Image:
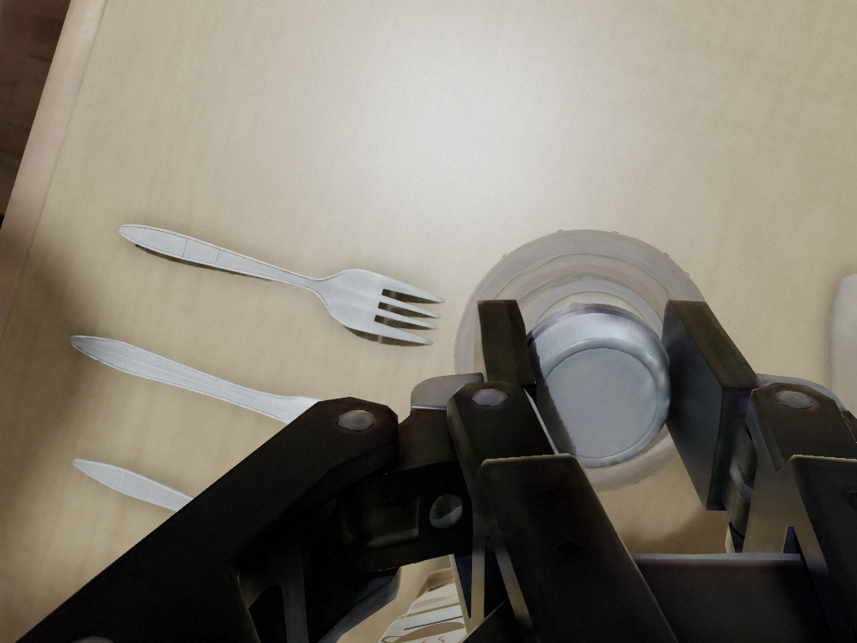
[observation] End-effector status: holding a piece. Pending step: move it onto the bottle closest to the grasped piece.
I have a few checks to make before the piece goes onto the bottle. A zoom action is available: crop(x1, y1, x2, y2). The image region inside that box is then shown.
crop(410, 260, 720, 570)
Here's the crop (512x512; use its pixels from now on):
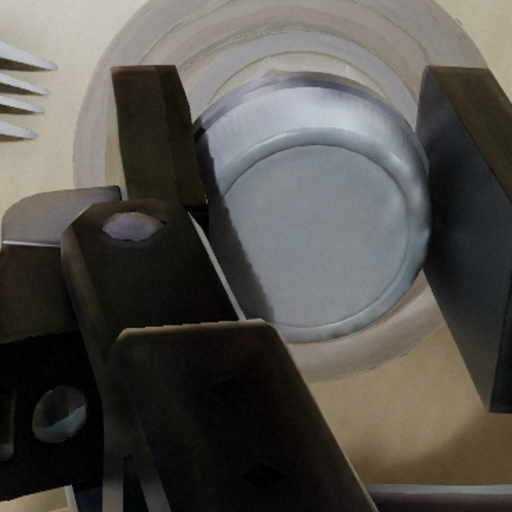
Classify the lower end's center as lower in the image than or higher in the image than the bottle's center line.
Lower
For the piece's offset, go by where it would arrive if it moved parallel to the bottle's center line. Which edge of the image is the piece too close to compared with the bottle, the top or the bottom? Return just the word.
bottom
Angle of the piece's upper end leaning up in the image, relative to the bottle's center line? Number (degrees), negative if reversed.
-22
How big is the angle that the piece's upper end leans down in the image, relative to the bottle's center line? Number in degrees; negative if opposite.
22
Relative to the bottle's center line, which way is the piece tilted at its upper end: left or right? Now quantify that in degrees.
7° right
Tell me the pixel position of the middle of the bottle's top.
x=298, y=157
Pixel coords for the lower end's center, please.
x=295, y=196
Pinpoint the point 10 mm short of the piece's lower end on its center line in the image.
x=308, y=233
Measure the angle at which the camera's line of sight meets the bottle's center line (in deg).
1
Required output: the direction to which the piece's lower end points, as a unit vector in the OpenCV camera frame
[0.03, -0.33, 0.94]
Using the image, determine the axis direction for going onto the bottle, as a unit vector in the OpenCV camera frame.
[0.17, 0.06, 0.98]
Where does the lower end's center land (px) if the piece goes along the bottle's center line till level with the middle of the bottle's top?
x=295, y=196
